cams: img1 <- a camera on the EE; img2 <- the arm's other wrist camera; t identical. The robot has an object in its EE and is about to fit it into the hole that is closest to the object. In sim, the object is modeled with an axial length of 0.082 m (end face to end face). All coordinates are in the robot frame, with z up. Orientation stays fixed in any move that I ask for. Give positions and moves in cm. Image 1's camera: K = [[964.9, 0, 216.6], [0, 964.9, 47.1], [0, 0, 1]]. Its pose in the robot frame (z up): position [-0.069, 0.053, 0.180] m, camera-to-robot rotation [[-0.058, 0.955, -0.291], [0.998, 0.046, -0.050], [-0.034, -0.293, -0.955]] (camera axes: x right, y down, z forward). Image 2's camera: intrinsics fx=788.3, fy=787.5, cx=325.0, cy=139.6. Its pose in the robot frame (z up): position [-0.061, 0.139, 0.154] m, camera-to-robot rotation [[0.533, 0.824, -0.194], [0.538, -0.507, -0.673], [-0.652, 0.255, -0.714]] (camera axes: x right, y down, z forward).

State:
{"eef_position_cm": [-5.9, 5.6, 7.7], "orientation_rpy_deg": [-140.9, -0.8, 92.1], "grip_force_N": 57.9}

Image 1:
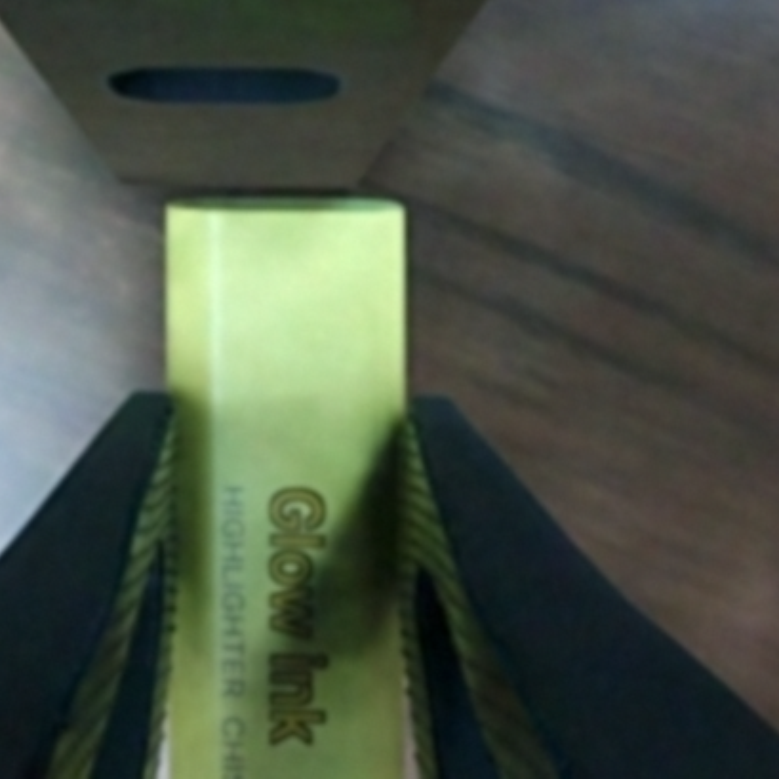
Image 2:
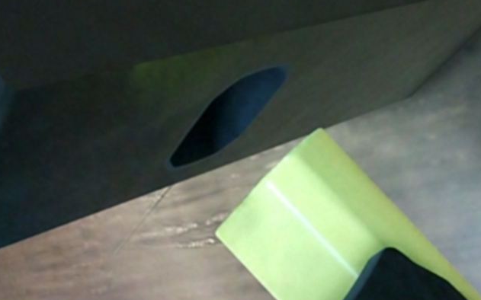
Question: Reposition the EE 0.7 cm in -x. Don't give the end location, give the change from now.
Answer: [-0.7, 0.0, 0.0]
